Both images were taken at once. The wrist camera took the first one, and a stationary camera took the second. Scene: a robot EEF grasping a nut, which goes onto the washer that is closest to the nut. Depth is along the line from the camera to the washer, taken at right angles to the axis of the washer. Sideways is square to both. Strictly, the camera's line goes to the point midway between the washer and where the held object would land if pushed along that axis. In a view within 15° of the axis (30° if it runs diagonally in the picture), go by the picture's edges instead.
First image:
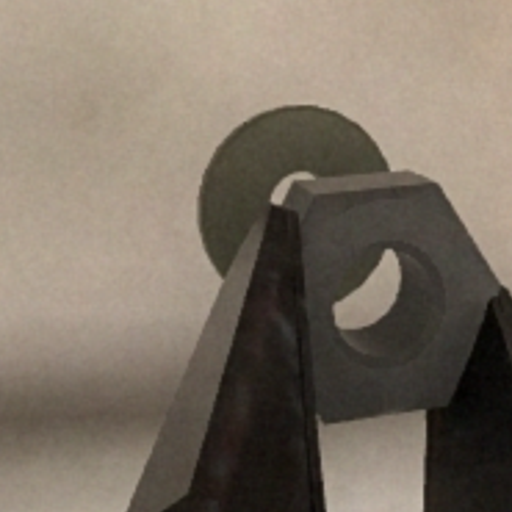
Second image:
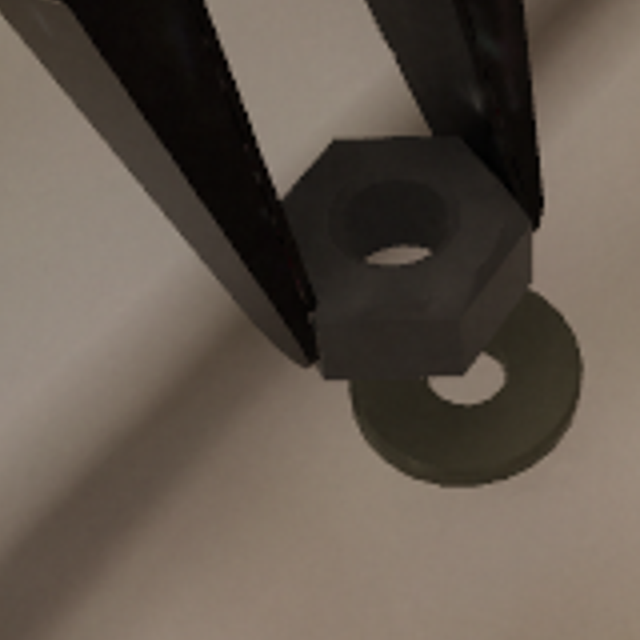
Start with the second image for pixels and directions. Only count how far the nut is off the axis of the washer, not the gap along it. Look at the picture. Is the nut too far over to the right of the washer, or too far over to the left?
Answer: left
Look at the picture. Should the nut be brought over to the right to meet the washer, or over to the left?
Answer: right
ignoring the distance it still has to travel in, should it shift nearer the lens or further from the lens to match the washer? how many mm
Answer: nearer the lens, 1.6 mm
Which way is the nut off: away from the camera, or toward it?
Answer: away
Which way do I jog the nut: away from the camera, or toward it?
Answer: toward
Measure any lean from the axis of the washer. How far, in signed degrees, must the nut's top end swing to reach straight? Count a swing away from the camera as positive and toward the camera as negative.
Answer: -6°
